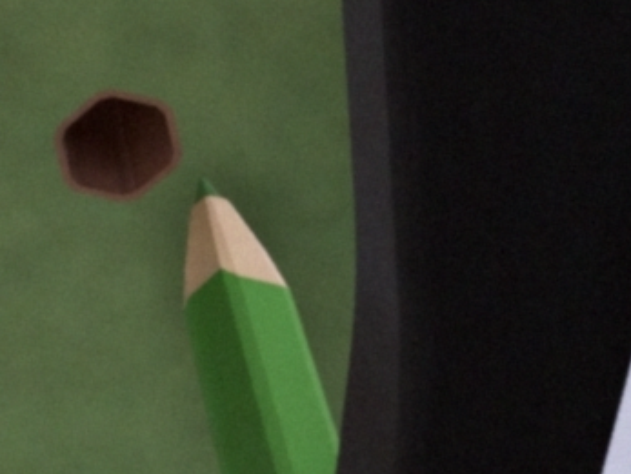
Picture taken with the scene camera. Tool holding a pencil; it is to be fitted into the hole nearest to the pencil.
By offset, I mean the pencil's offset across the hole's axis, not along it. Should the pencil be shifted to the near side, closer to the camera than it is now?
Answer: Yes

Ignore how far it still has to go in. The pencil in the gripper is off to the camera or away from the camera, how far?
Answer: Away from the camera, 2.8 mm.

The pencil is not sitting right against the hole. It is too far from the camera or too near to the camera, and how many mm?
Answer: Too far from the camera, by 2.8 mm.

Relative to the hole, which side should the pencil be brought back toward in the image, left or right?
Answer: Left
